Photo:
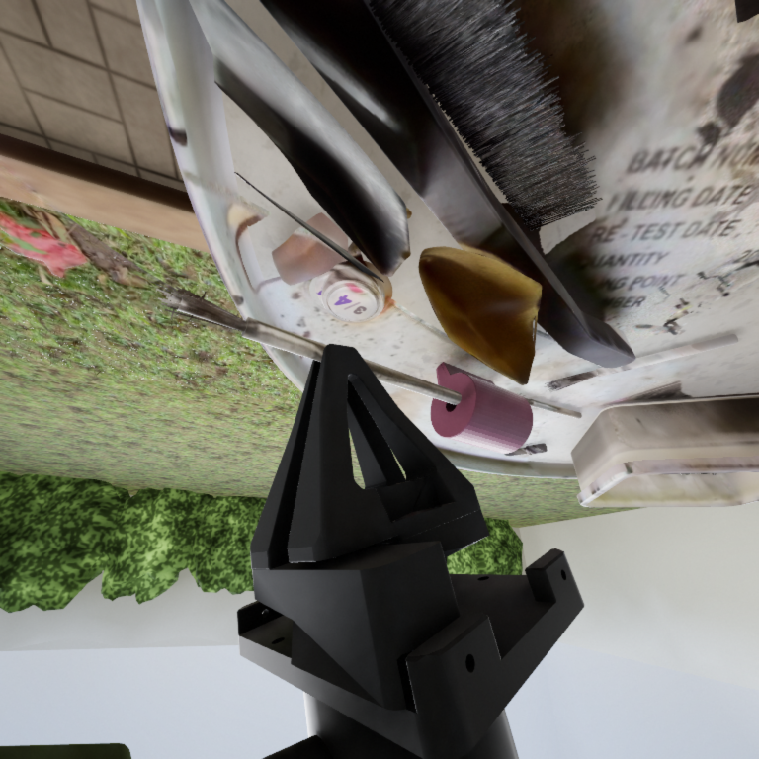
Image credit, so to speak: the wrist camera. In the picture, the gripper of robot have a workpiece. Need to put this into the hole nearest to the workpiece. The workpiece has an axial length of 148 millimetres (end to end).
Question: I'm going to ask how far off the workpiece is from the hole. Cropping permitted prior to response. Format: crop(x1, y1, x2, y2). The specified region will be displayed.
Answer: crop(390, 360, 500, 470)
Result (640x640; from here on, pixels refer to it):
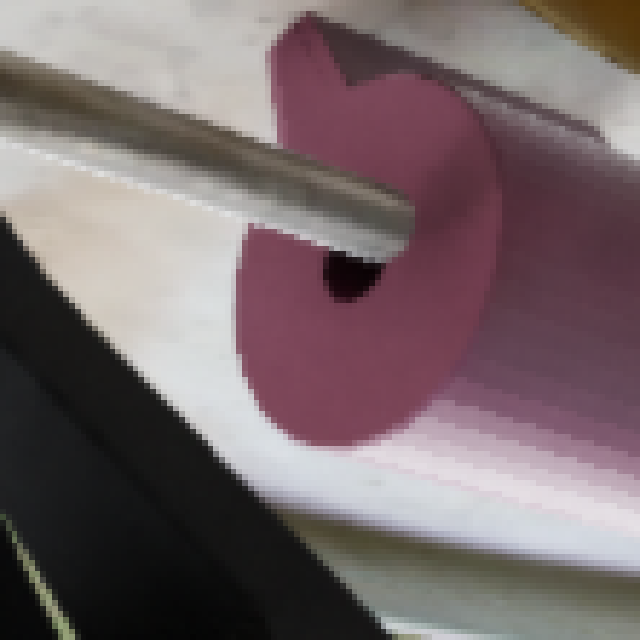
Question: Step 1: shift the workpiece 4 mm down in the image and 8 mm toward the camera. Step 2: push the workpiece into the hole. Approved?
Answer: Not yet. That move goes the wrong way. Tilt the workpiece's back end 11° away from the camera, pivoting on its leading end. Move the workpiece 4 mm down in the image and 8 mm away from the camera. Then push it straight in.
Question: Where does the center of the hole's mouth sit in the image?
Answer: [355, 257]
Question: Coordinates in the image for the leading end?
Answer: [392, 227]
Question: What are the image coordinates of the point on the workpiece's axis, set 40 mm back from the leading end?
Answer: [105, 118]
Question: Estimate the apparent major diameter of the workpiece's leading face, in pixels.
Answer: 74 px
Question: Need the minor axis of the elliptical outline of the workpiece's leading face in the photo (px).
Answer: 59 px
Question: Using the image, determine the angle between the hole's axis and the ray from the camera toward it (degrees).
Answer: 52°
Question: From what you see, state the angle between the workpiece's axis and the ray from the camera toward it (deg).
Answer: 40°
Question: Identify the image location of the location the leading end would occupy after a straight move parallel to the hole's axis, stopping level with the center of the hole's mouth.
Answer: [419, 236]
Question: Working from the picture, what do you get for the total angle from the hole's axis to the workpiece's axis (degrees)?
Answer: 11°
